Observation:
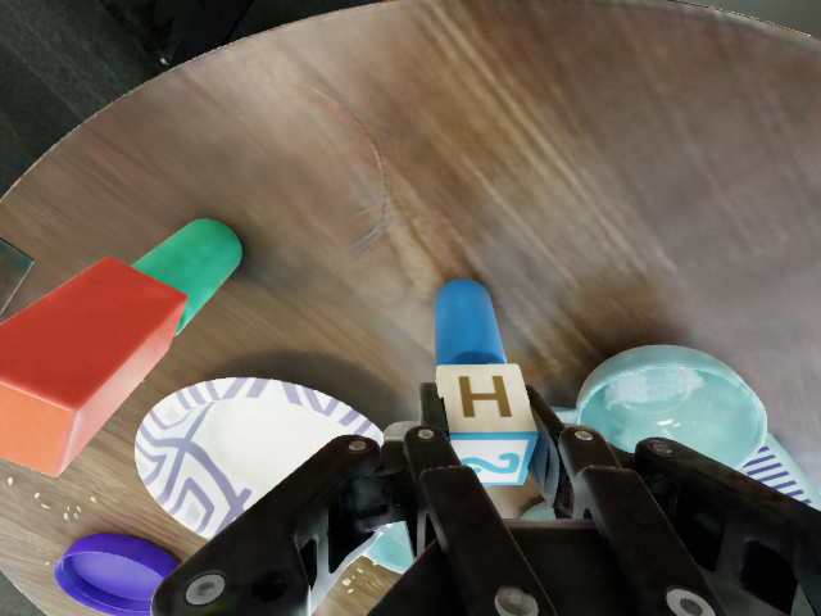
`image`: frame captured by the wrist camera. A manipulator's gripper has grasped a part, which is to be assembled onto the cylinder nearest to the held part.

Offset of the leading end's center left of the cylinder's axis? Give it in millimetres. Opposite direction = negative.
0.0
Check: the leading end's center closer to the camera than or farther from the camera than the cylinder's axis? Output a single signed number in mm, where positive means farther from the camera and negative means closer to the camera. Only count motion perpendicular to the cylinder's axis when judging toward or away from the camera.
-0.1
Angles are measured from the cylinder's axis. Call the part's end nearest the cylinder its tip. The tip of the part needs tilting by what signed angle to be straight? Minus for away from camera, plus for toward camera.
-8°
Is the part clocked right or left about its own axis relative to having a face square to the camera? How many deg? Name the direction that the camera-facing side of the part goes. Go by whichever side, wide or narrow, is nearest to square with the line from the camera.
Right, 11°
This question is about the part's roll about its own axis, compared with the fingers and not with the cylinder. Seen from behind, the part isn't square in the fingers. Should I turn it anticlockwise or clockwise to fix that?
clockwise
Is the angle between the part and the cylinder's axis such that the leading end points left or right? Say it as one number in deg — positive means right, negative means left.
-1
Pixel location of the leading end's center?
[473, 390]
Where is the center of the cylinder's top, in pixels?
[472, 379]
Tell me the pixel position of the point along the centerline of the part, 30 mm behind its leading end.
[485, 459]
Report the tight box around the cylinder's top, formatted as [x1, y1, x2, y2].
[435, 350, 509, 407]
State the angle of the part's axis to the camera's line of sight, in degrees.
49°
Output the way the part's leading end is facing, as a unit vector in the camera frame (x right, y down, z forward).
[-0.02, -0.62, 0.79]
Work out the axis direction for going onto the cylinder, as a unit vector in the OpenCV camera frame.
[0.03, -0.51, 0.86]
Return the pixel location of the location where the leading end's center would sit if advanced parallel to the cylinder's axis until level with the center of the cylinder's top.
[472, 379]
